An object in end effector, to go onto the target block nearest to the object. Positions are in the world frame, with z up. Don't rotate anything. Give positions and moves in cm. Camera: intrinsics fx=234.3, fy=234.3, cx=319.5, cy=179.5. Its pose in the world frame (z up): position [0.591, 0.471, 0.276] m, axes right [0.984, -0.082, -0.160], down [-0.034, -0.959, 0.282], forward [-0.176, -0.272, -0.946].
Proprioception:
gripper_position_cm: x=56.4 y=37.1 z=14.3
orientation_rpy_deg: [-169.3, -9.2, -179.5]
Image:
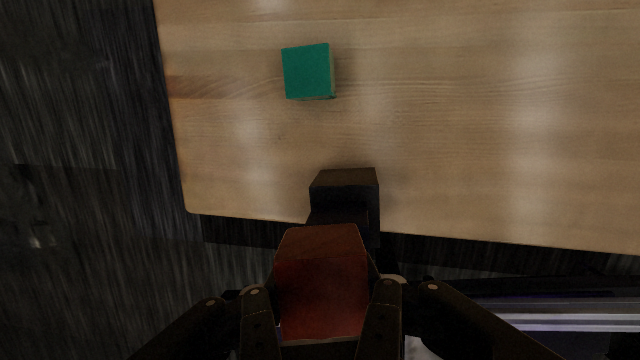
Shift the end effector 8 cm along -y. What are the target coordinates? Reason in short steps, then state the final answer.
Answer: Now at x=56.4 y=37.1 z=14.3
Move by x=0.0 y=-8.0 z=0.0
x: 56.4 + 0.0 = 56.4
y: 37.1 - 8.0 = 29.1
z: 14.3 + 0.0 = 14.3
=> x=56.4 y=29.1 z=14.3
